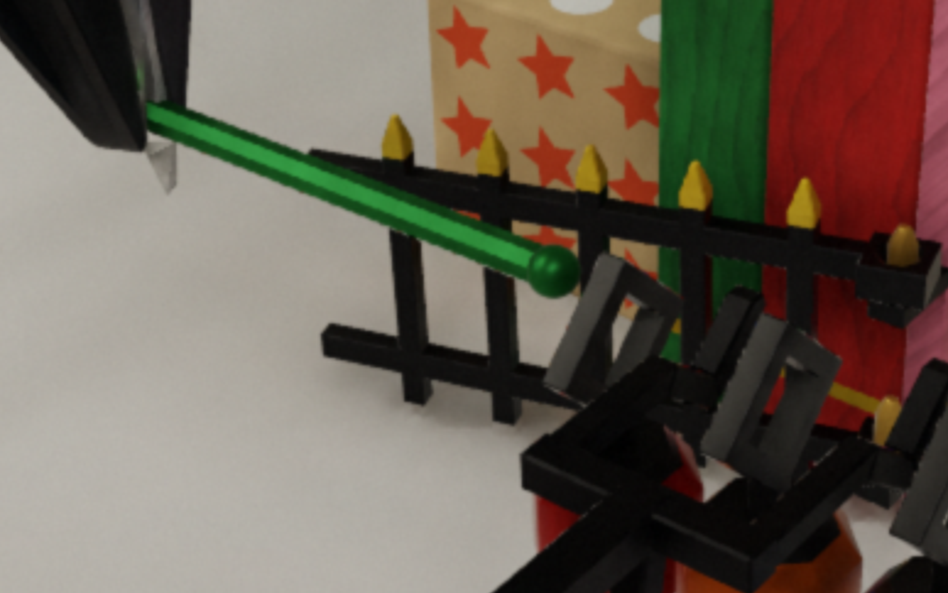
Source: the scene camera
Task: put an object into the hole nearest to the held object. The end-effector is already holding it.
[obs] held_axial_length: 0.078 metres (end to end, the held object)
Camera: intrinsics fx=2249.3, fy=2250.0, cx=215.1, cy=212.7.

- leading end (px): (575, 280)
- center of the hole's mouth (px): (758, 399)
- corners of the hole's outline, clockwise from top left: (759, 344), (794, 367), (757, 452), (720, 432)
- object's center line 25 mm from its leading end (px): (382, 204)
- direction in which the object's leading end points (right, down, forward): [0.70, 0.30, -0.65]
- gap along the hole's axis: 23 mm
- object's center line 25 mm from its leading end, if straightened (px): (381, 203)
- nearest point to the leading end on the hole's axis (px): (555, 316)
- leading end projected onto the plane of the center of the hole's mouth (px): (779, 360)

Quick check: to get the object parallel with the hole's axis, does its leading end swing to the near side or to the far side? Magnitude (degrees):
0 degrees
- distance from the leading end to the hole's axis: 4 mm
